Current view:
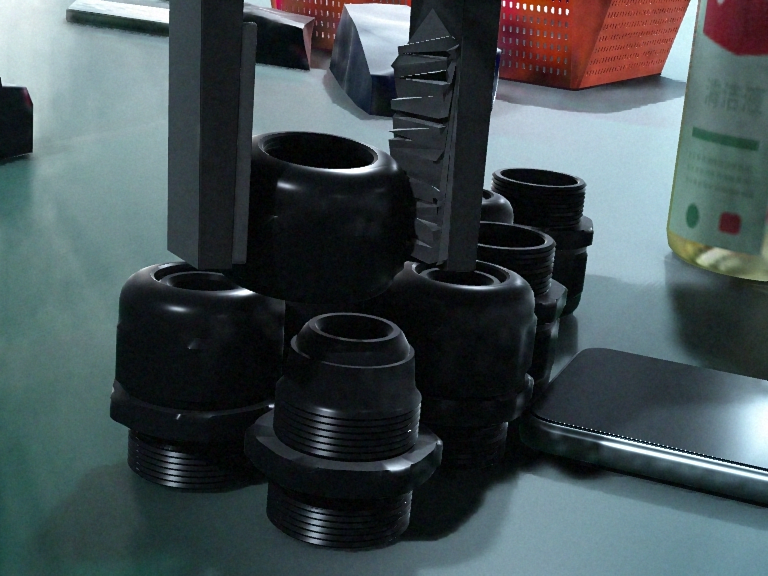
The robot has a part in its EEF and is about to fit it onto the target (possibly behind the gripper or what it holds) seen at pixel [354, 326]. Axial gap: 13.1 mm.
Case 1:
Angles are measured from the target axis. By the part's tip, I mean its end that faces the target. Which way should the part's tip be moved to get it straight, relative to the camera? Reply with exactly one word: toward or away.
toward
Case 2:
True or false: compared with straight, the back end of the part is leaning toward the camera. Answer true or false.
true
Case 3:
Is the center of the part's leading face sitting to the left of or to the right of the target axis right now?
Left
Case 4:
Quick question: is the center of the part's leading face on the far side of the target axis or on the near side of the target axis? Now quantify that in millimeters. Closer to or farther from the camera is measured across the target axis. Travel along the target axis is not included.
3.6 mm to the near side
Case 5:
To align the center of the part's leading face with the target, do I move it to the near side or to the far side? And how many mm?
3.6 mm to the far side
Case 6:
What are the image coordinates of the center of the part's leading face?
[304, 269]
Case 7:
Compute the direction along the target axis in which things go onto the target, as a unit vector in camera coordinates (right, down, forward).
[-0.09, 0.96, 0.28]
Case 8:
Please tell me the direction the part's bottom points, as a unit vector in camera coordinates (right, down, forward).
[-0.13, 0.92, 0.37]
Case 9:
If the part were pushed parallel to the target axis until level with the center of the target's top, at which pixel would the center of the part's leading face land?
[300, 327]
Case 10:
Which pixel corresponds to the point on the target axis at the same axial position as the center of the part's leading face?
[359, 269]
